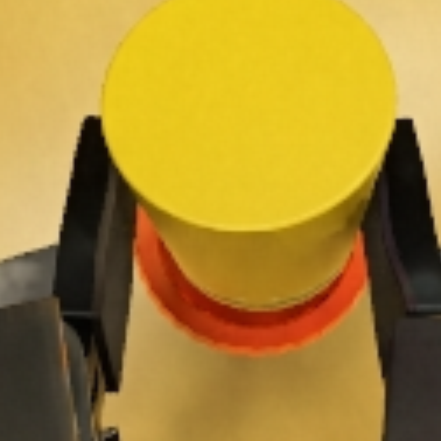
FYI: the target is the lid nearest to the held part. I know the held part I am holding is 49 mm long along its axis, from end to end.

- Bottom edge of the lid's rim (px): (257, 327)

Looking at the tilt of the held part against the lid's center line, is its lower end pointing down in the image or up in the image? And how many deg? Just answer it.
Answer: Down, 11°
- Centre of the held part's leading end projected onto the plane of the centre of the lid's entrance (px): (259, 238)
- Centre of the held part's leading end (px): (262, 223)

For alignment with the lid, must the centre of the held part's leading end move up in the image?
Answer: Yes

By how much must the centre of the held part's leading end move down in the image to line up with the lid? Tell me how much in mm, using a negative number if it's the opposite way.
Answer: -1.5
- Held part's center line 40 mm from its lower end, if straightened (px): (275, 170)

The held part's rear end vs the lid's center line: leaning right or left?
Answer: Left
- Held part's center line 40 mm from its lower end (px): (251, 122)
